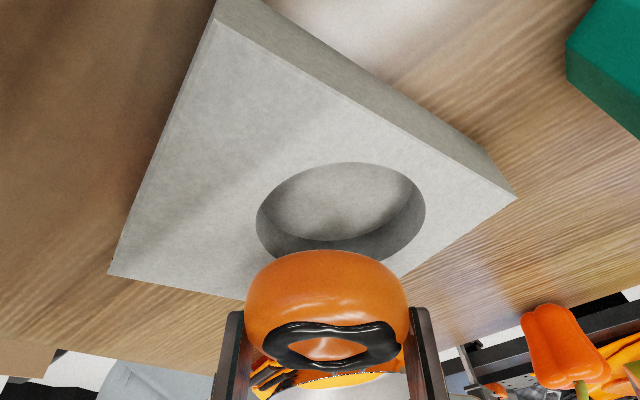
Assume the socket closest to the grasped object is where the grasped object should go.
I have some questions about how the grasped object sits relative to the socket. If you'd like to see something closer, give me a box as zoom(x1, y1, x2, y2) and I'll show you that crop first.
zoom(140, 30, 500, 390)
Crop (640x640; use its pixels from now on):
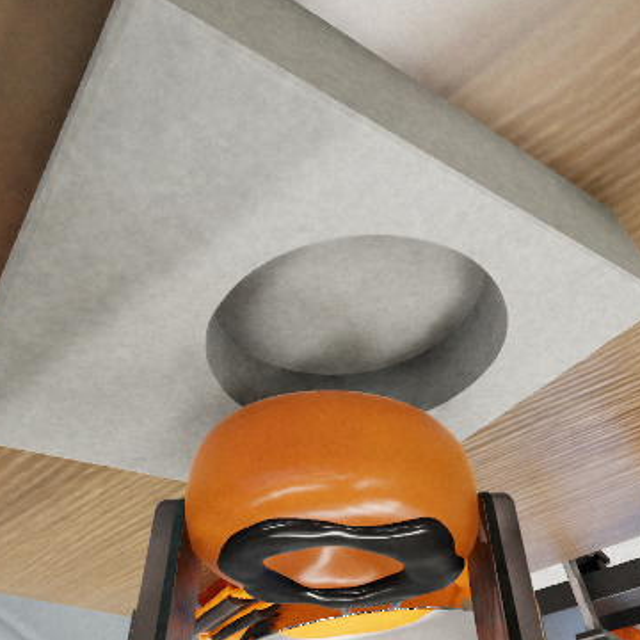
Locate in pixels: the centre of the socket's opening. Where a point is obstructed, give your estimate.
[359, 349]
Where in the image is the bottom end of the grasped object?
[331, 452]
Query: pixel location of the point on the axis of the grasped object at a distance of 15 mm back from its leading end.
[332, 518]
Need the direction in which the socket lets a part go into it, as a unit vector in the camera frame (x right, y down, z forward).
[-0.10, -0.73, 0.67]
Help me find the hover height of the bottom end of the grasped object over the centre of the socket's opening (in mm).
9.4
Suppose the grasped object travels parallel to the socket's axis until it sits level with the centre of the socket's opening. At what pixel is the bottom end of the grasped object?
[326, 416]
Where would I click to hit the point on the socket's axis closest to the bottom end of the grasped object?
[366, 386]
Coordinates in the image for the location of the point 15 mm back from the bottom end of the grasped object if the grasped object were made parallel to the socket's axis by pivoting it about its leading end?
[339, 517]
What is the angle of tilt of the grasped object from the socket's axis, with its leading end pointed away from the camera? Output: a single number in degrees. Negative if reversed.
-0.7
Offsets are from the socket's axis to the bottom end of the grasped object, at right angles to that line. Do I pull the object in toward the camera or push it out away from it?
Pull it in toward the camera, 23.6 mm.
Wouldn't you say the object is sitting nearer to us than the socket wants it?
No
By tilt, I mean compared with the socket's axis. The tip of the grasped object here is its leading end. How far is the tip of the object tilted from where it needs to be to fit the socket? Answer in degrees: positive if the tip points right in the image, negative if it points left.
+5.6°
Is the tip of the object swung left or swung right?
It's swung right.
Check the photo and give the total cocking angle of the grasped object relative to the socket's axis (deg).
5.7
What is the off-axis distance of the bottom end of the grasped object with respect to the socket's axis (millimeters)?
25.4
